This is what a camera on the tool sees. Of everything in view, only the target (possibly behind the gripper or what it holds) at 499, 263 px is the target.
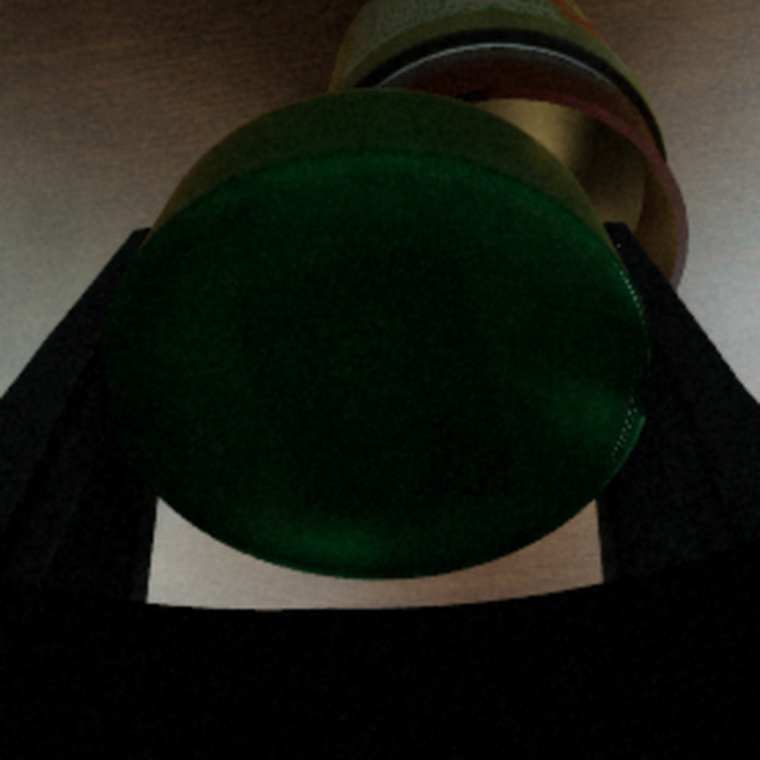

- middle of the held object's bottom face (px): [381, 305]
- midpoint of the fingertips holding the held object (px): [381, 251]
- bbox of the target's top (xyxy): [311, 87, 689, 402]
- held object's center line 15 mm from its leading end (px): [379, 374]
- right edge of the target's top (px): [689, 250]
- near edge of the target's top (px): [494, 86]
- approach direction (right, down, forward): [0.00, -0.48, 0.88]
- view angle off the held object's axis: 36°
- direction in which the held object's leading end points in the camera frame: [-0.01, -0.46, 0.89]
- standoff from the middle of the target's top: 11.1 mm
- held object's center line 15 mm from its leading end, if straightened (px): [378, 376]
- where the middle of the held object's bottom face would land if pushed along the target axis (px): [383, 261]
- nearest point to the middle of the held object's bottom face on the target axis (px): [507, 307]
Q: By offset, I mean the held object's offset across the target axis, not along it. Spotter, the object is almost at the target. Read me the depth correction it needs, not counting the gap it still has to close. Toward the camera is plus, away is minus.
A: -1.9 mm
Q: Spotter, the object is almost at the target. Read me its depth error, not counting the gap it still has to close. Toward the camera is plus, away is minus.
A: +1.9 mm
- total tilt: 2°
